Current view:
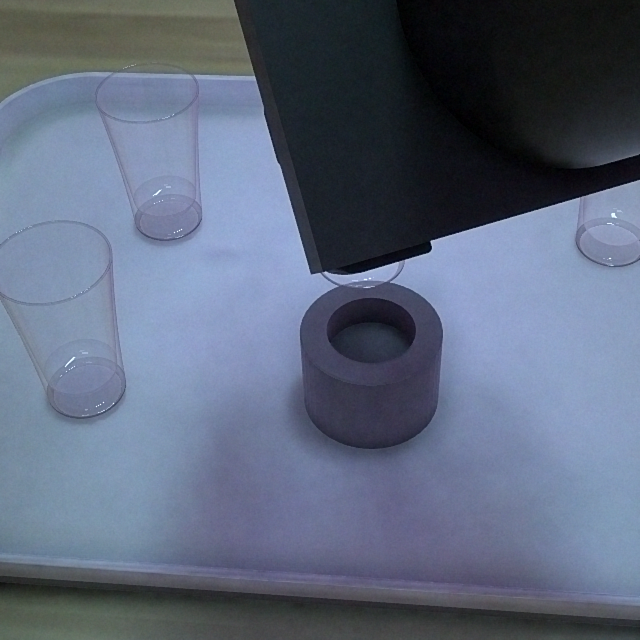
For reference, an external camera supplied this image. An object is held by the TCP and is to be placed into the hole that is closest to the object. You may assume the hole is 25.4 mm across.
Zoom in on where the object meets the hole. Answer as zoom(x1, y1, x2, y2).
zoom(260, 220, 450, 410)
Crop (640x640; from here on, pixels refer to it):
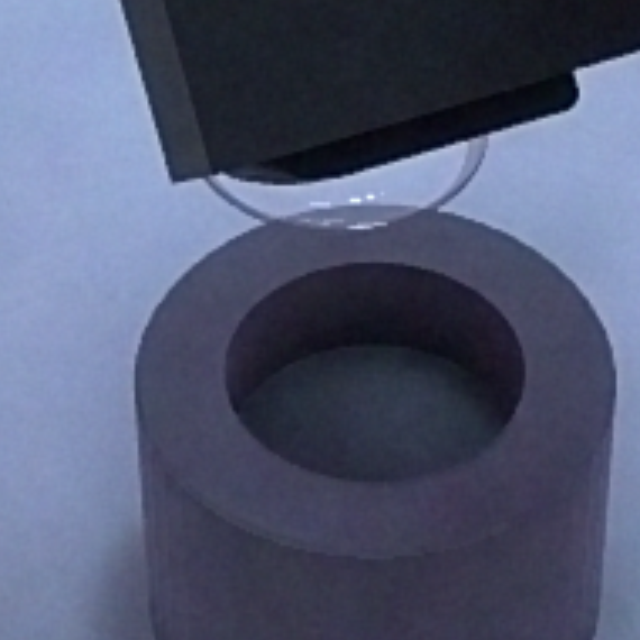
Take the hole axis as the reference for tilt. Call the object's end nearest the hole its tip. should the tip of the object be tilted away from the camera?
yes
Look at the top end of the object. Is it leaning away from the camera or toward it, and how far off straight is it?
Away from the camera, 2 degrees
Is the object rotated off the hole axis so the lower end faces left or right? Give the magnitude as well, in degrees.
left, 1°
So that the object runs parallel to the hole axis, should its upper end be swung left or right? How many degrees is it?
left, 1°
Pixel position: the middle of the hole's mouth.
x=374, y=368
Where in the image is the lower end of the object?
x=336, y=141
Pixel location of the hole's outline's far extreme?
x=373, y=262
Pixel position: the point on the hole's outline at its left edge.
x=223, y=369
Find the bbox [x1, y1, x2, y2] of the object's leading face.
[186, 45, 487, 243]
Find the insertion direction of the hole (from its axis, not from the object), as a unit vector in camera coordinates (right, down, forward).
[0.03, 0.69, 0.72]
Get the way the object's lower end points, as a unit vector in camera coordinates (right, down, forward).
[0.02, 0.72, 0.70]
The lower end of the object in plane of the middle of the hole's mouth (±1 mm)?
no
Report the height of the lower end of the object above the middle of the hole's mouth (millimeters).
27 mm
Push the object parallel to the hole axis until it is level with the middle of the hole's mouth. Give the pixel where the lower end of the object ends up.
x=338, y=374
